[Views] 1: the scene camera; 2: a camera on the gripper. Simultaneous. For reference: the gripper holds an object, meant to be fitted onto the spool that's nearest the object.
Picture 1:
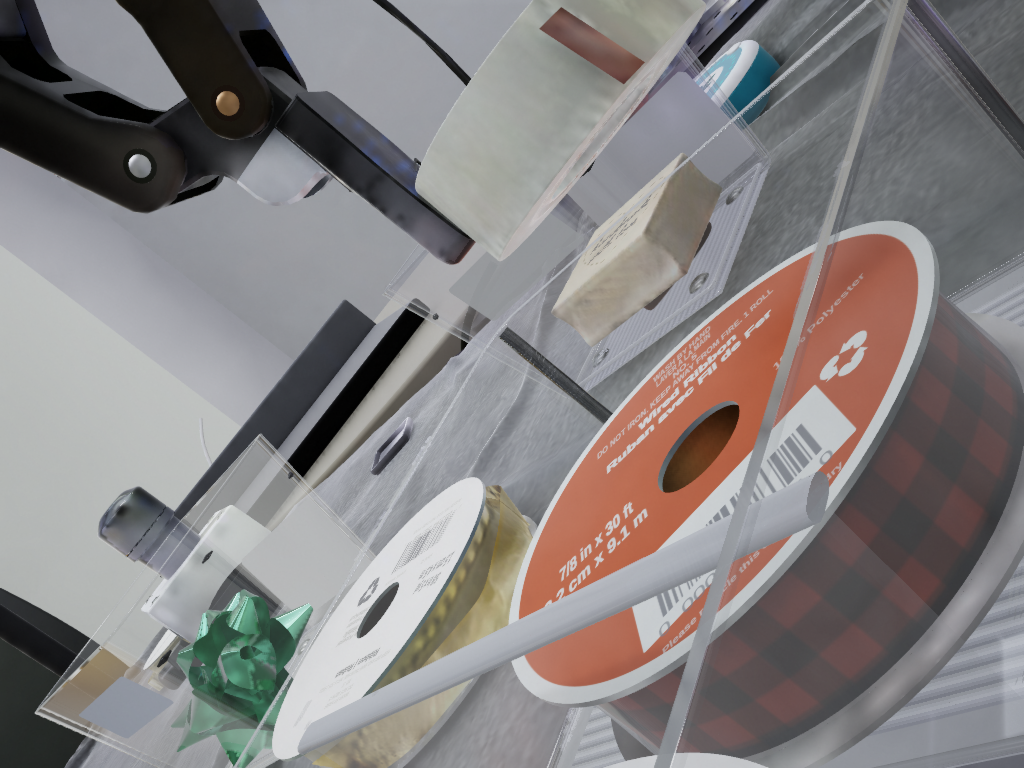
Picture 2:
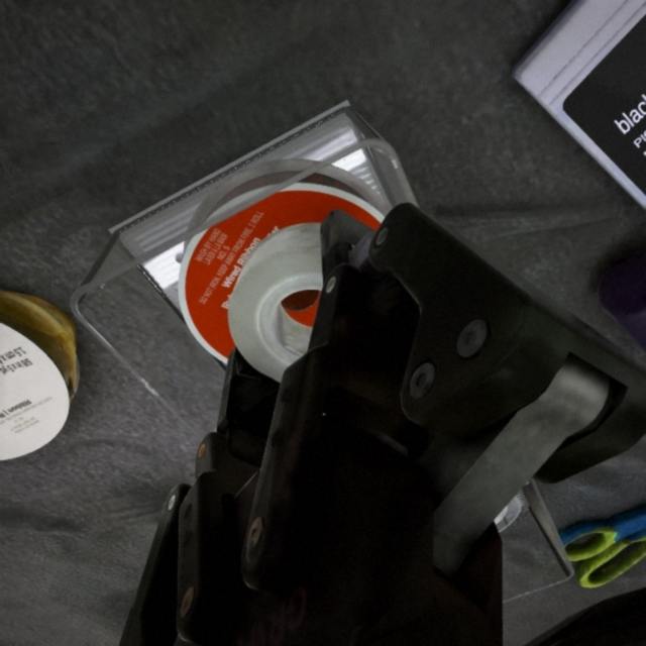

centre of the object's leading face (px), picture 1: [602, 136]
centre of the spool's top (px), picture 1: [696, 445]
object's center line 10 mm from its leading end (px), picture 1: [556, 97]
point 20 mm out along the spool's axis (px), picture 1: [609, 372]
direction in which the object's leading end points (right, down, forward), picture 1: [0.77, 0.64, 0.02]
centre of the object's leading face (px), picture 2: [323, 296]
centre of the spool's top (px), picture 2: [296, 293]
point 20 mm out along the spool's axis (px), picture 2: [300, 321]
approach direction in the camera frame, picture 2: [-0.12, -0.60, 0.79]
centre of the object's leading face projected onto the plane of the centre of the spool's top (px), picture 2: [309, 232]
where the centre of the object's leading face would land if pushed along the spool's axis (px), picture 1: [799, 311]
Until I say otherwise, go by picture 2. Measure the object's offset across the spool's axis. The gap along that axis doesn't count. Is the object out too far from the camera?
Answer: No
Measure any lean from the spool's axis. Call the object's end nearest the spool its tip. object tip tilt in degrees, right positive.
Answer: 9.4
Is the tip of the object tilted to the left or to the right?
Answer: The tip is tilted to the right.
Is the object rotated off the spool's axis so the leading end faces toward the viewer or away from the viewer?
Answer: away
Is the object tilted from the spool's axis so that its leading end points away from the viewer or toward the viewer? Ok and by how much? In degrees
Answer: 4.6° away
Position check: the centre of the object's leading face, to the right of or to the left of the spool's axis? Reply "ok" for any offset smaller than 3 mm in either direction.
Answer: right
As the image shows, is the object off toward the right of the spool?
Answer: Yes
